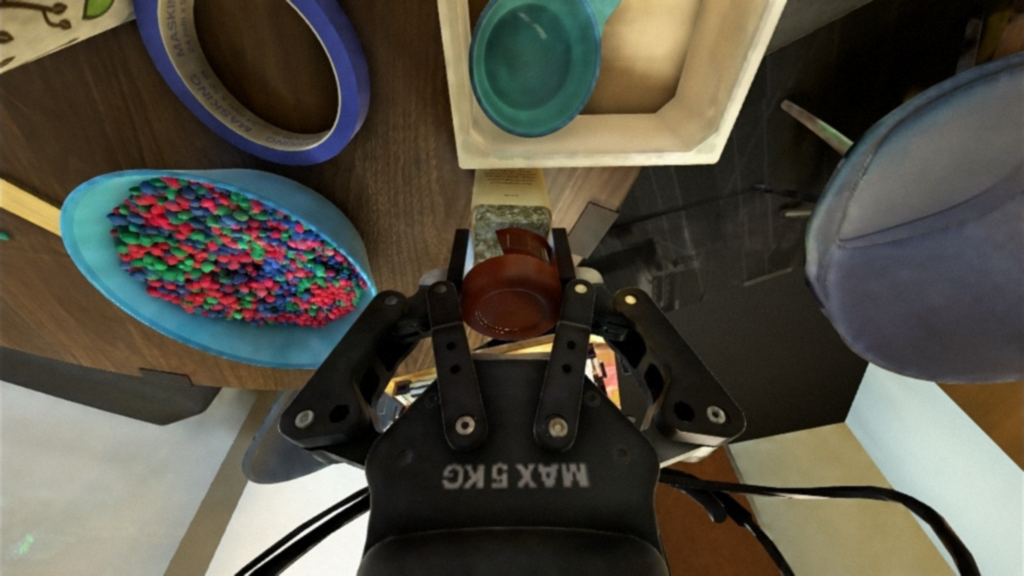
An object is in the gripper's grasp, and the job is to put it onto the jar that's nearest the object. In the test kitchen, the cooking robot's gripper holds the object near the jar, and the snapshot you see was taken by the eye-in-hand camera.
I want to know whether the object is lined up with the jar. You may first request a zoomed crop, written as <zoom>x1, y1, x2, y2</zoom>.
<zoom>420, 220, 580, 380</zoom>
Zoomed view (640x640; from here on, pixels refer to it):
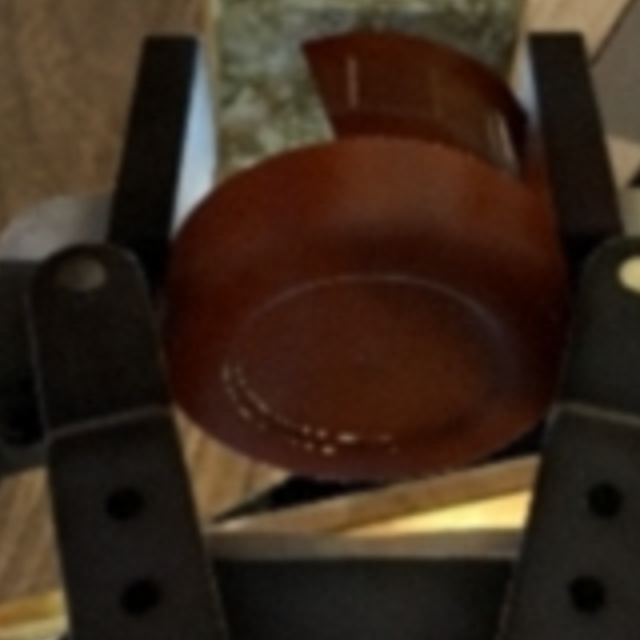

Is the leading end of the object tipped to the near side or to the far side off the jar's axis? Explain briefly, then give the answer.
If it were straight, the object would be seen about 45° from end-on
It's seen about 48° from end-on
Its rear end leans 48 - 45 = 3° to the far side, so its leading end points to the near side
Answer: Near side

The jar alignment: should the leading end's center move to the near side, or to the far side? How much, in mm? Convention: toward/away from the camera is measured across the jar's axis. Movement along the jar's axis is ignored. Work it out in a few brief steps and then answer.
Leading end at (366,284), jar at (366,227)
Gap along the axis ≈ 14.0 mm
Pushed straight on, it lands at (364,200)
Its miss has a component of 27.4 px to the near side
Scale that way ≈ 6.15 px/mm
Offset = 27.4 / 6.15 = 4.5 mm
Answer: Far side, 4.5 mm
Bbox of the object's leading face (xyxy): [166, 135, 566, 403]
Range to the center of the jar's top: 16.2 cm
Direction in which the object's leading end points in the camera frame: [-0.01, -0.74, 0.67]
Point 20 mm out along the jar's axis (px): (370,350)
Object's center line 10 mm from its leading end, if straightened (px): (368,350)
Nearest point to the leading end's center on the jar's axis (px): (369,311)
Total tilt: 3°
